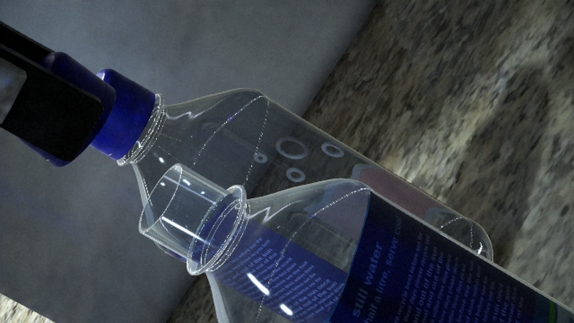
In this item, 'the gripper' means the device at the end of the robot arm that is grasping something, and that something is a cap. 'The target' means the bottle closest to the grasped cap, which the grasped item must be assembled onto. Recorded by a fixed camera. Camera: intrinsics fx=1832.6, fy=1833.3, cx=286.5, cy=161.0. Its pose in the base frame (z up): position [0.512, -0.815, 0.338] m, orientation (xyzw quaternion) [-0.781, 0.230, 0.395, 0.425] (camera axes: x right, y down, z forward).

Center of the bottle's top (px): [160, 198]
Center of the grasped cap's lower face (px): [84, 127]
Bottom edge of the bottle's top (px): [140, 233]
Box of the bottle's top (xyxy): [138, 163, 183, 233]
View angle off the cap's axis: 73 degrees
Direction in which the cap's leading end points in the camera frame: [0.73, 0.57, 0.38]
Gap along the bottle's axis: 30.5 mm
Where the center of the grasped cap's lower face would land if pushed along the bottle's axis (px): [166, 174]
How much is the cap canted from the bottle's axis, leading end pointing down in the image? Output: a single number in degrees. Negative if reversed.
6
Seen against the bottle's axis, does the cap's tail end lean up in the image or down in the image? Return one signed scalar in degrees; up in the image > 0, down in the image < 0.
6
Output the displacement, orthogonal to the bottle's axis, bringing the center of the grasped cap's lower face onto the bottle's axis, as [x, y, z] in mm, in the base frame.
[-2.6, -10.6, 0.0]
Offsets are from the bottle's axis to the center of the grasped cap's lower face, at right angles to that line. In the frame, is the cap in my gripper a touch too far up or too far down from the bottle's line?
up
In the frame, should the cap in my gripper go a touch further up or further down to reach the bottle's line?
down
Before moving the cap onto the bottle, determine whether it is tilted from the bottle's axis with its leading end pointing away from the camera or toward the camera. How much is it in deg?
Away, 4 degrees
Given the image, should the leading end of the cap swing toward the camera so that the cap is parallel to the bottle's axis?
Yes
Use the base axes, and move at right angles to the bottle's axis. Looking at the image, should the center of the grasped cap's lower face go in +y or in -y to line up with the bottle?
-y
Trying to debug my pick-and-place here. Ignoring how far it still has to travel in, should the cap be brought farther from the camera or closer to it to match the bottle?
Closer
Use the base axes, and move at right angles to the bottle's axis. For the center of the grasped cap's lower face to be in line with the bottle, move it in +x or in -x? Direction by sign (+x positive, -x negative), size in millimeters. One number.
-2.6
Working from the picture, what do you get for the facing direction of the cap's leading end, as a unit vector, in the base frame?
[-0.13, 0.01, -0.99]
